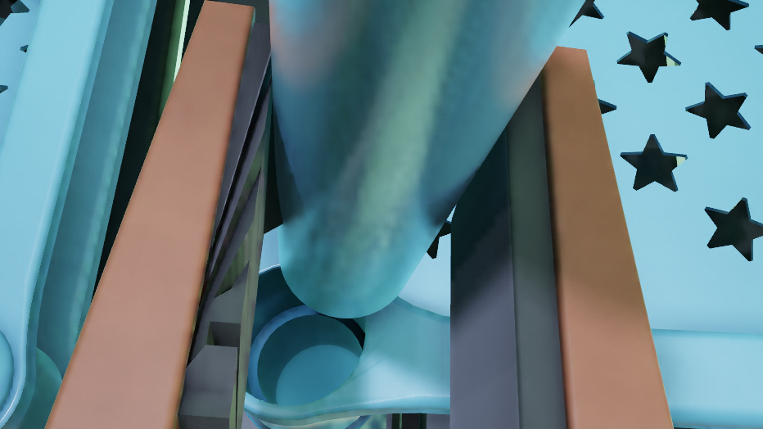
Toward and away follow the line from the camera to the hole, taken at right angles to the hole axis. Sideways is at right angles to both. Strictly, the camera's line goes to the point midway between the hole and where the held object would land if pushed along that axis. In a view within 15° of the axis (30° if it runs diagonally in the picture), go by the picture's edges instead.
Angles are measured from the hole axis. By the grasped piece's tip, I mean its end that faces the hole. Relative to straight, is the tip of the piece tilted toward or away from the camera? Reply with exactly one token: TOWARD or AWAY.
AWAY
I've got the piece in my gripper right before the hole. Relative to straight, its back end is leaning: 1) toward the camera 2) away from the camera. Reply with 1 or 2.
1
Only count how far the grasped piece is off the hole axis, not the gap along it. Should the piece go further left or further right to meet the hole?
left
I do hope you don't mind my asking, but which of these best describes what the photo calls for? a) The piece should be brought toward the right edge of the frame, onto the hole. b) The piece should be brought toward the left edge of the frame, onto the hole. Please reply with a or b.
b
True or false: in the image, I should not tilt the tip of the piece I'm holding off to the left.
True
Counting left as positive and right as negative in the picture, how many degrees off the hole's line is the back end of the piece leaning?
-7°
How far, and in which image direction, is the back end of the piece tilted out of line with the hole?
7° to the right
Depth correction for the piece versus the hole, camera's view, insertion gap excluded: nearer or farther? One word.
nearer
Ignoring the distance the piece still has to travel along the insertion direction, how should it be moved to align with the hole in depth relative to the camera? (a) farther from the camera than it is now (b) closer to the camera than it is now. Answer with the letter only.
b
